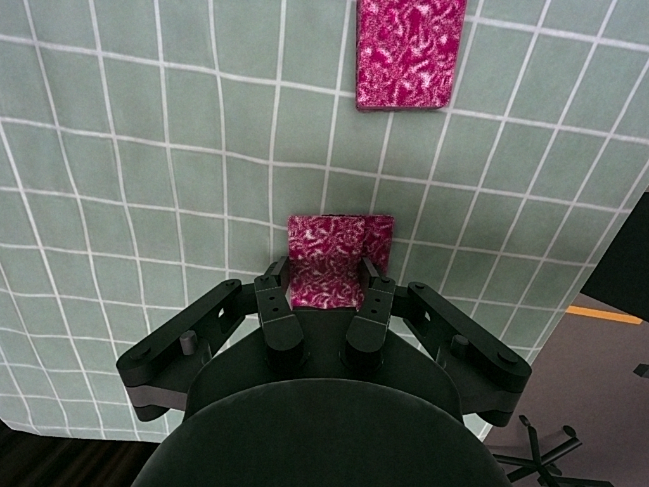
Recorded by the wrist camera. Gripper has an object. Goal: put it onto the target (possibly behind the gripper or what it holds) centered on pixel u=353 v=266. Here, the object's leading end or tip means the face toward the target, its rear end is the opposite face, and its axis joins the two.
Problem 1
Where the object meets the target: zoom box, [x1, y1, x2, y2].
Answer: [200, 150, 420, 370]
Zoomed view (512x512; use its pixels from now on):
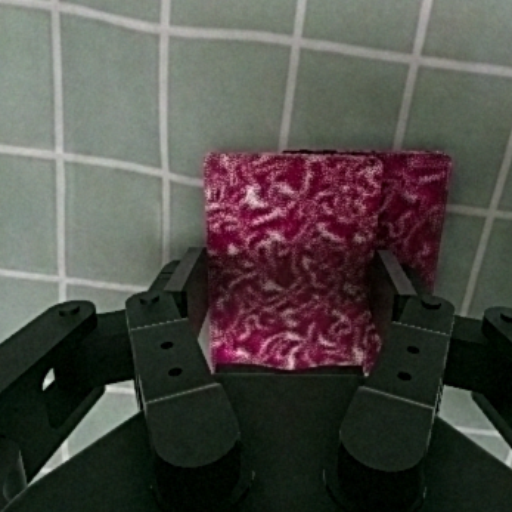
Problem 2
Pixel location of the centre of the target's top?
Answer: [357, 272]
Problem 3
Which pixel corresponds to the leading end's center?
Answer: [289, 275]
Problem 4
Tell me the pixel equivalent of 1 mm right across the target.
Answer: 2.7
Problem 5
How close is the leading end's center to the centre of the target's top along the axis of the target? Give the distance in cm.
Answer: 0.4 cm
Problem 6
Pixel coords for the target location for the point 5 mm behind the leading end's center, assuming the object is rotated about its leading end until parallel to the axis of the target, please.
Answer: [289, 282]
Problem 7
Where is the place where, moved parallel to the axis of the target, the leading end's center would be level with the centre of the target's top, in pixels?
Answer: [289, 271]
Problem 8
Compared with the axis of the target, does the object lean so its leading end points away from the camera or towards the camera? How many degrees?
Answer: away, 1°
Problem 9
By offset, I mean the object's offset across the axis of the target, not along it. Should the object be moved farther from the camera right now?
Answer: Yes
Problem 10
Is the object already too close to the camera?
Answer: Yes
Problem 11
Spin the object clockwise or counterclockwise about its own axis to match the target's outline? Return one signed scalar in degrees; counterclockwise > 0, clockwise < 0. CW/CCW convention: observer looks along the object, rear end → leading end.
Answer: 0
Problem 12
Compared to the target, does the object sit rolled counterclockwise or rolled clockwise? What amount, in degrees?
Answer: 0°
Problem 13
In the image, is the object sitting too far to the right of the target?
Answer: No
